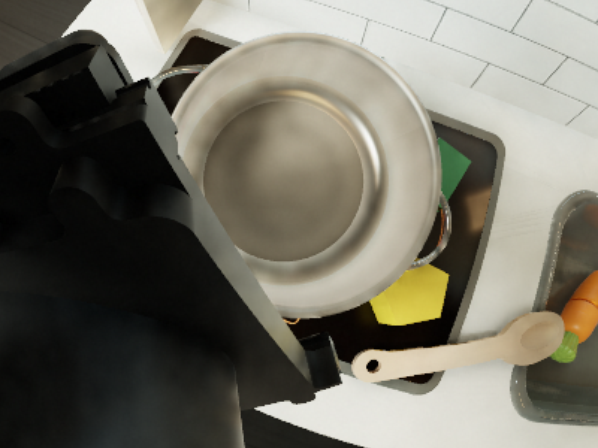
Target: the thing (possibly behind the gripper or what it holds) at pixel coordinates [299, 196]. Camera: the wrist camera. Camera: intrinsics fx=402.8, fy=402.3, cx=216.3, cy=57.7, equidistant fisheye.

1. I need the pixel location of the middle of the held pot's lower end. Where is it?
[286, 180]

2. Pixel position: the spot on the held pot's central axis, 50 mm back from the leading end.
[312, 170]

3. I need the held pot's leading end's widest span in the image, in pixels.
185 px

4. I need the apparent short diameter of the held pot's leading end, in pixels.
183 px

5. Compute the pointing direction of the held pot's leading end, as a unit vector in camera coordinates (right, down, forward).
[-0.04, 0.37, 0.93]

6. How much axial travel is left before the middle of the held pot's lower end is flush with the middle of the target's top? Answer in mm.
Can't tell exactly when looking along the axis: about 42 to 70 mm. A look from the side would settle it.

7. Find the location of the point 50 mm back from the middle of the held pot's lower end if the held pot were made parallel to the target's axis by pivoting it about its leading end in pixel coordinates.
[290, 145]

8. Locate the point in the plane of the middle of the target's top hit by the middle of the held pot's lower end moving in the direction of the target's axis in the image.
[283, 204]

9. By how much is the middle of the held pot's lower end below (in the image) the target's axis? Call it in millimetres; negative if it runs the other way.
5.1

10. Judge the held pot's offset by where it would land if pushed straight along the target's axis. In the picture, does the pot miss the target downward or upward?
It misses downward in the picture.

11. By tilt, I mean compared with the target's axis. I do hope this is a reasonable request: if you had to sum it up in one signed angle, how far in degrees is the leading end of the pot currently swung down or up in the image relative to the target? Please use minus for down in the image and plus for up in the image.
+13°

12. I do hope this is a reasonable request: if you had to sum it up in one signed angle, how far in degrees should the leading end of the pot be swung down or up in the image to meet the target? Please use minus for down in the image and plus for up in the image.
-13°

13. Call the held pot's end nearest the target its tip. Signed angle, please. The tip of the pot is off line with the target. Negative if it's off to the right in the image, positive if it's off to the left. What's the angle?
9°

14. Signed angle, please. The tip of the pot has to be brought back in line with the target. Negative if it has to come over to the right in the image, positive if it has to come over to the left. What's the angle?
-9°
